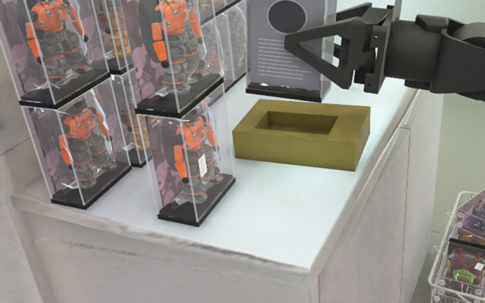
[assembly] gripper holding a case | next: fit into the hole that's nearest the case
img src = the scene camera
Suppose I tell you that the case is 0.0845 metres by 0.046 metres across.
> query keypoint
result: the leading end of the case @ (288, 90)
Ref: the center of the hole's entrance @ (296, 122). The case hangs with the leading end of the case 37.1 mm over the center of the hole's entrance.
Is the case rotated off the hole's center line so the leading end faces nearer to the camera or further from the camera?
nearer

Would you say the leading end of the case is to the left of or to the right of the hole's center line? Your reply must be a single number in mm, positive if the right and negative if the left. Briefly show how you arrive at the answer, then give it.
Leading end at (288, 90), hole at (296, 122)
Gap along the axis ≈ 37.1 mm
Pushed straight in, it lands at (290, 120)
Its miss has a component of 5.8 px to the left
Scale that way ≈ 0.88 px/mm
Offset = 5.8 / 0.88 = 6.6 mm
=> -6.6

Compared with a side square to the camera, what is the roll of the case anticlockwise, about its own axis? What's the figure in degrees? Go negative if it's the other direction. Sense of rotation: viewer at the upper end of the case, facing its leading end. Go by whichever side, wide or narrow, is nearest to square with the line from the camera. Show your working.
Across its leading end, its midline runs from (252, 86) to (326, 95)
Square to the camera, that would run from (250, 89) to (327, 91)
So it's rolled about 16° clockwise
=> -16

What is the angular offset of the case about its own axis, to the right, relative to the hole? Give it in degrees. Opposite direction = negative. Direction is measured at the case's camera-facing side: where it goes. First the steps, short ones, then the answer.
Across its leading end, its midline runs from (252, 86) to (326, 95)
Matched to the hole, that would run from (253, 86) to (326, 95)
So it's rolled about 1° to the right
=> 1

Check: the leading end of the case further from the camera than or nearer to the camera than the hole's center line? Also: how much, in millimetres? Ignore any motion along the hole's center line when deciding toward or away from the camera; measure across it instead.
Unclear from this view: probably between 3.0 mm nearer and 8.0 mm further. I'd look again from closer, or from another side.

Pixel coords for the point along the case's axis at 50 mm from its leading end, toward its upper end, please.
(290, 46)

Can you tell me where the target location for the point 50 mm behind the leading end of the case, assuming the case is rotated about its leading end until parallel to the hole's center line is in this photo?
(286, 47)
